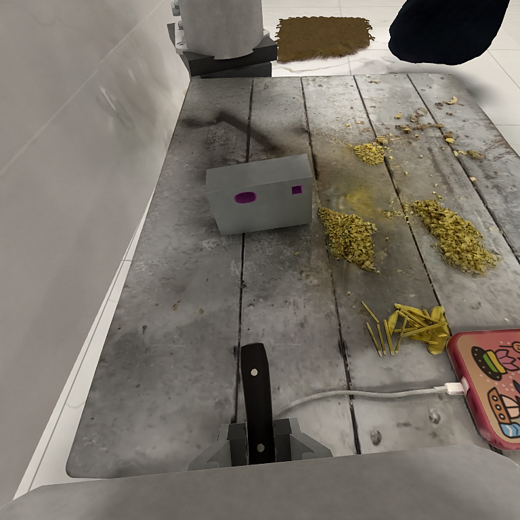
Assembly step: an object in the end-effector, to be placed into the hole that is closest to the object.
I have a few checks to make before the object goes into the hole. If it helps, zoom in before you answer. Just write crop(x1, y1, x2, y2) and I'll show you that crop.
crop(80, 160, 400, 480)
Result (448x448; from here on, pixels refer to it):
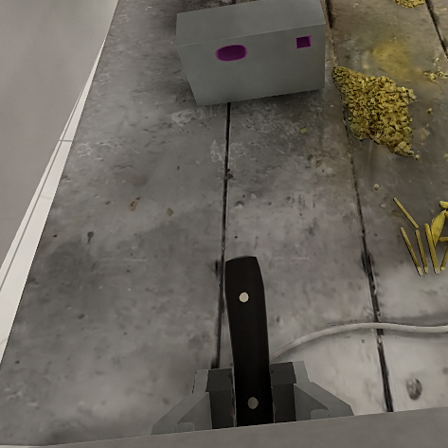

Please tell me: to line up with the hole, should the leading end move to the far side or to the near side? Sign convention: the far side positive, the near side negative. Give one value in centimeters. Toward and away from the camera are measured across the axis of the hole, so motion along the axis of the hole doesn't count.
-0.36

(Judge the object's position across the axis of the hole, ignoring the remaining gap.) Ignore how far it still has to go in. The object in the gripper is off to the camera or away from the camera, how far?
Away from the camera, 3.6 mm.

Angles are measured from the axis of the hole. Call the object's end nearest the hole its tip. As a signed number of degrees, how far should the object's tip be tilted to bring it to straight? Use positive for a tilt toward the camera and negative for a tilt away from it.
-7°

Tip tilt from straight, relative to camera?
7° toward the camera.
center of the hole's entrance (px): (231, 53)
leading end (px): (242, 256)
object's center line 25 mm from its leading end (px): (246, 312)
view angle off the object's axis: 77°
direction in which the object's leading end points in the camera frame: [-0.08, -0.87, 0.48]
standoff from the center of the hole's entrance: 13.77 cm
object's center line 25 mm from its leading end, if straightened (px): (245, 311)
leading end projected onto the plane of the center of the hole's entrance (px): (228, 57)
